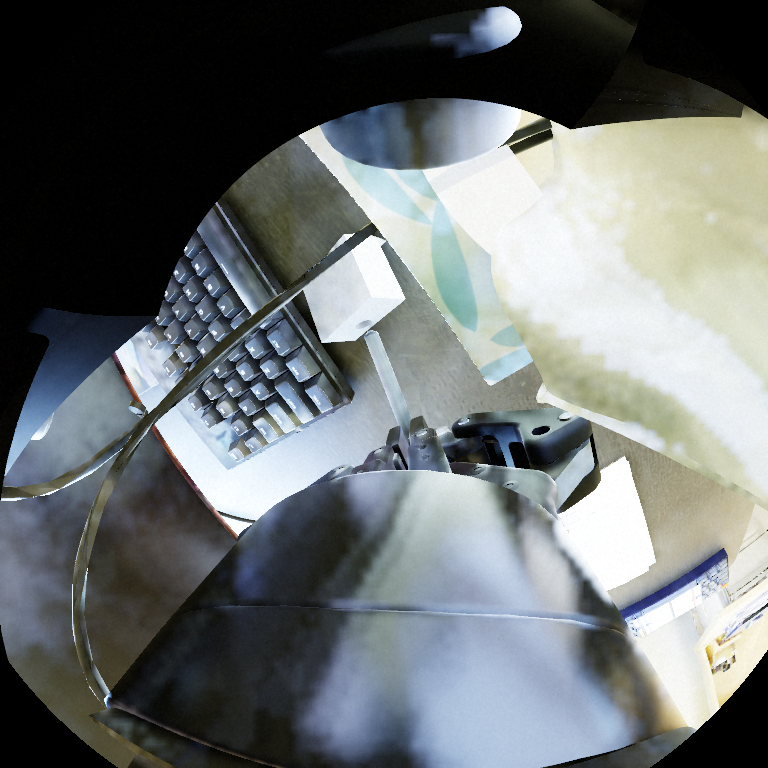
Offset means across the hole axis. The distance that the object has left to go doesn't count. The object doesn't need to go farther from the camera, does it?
No, it doesn't.

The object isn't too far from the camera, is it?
Yes, it is.

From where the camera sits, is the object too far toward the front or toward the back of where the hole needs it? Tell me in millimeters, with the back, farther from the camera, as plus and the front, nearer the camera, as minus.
+9.0 mm

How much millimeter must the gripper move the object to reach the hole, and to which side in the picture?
1.7 mm to the left

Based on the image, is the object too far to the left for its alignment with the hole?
No
